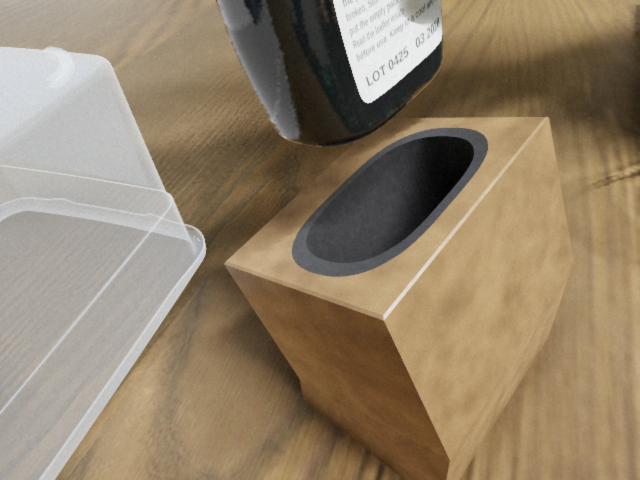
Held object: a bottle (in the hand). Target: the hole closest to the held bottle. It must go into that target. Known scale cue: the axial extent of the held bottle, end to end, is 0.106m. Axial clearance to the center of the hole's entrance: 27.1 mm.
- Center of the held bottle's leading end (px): (362, 99)
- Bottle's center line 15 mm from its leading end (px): (348, 41)

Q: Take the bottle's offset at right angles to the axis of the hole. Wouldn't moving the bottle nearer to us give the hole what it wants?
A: Yes

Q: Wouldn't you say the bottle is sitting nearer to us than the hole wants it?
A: No

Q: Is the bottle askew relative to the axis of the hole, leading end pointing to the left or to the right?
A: Left

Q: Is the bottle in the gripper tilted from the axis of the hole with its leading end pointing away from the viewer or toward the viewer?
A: Away

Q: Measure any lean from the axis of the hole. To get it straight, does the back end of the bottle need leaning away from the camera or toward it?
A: Away from the camera
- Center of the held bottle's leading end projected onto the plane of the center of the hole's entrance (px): (395, 186)
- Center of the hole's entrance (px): (390, 192)
